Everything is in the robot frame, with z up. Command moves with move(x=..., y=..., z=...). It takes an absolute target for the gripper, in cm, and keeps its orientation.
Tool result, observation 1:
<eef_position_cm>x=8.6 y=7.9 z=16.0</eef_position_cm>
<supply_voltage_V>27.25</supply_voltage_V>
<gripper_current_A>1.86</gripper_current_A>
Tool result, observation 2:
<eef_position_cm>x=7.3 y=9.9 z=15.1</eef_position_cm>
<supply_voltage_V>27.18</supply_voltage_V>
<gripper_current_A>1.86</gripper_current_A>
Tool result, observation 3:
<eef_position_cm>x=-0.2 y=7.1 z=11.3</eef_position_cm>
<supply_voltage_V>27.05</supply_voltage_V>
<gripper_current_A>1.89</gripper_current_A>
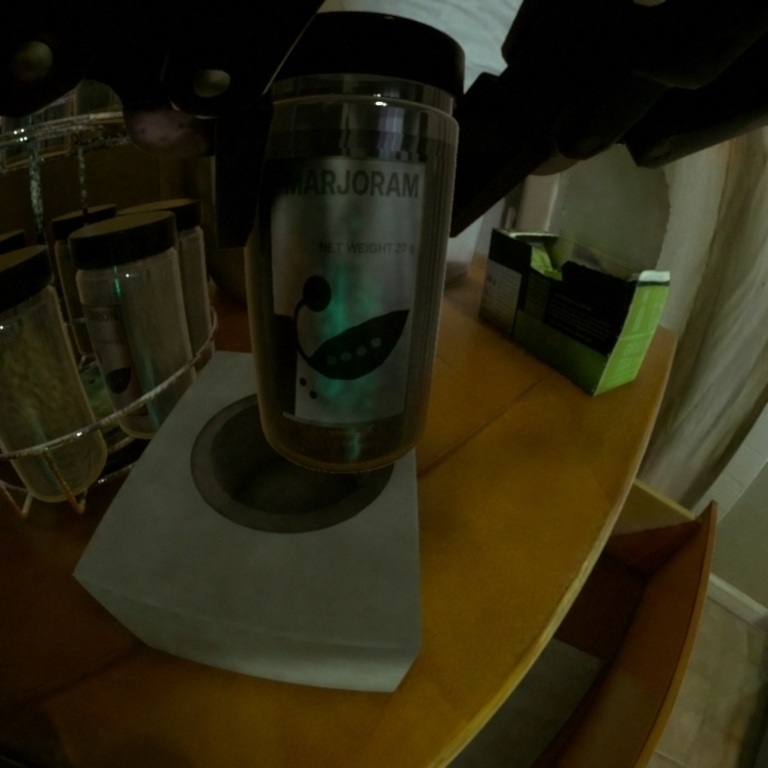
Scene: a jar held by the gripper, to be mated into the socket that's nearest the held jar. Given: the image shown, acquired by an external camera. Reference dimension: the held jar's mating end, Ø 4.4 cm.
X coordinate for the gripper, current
-0.2 cm
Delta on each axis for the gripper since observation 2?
x=-7.5 y=-2.8 z=-3.8
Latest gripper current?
1.89 A
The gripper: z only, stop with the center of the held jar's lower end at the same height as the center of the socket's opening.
move(x=-0.2, y=7.1, z=10.5)
